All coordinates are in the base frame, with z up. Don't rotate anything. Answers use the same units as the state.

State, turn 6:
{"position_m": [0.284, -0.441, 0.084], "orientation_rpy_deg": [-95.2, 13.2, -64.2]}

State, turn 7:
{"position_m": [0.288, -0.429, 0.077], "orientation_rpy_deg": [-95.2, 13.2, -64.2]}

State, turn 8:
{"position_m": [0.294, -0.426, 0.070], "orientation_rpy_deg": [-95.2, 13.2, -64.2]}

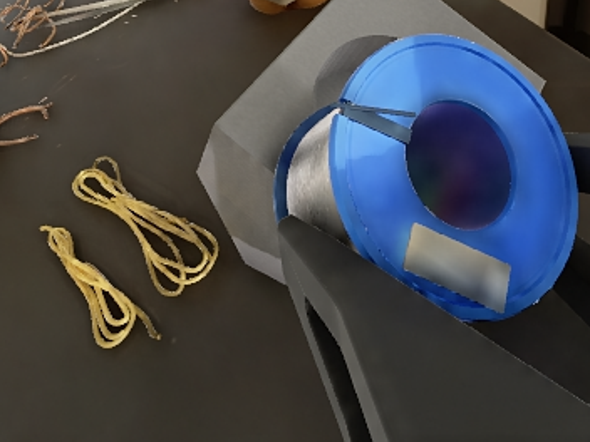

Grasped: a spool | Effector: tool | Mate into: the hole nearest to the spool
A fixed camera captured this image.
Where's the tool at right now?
[0.294, -0.426, 0.070]
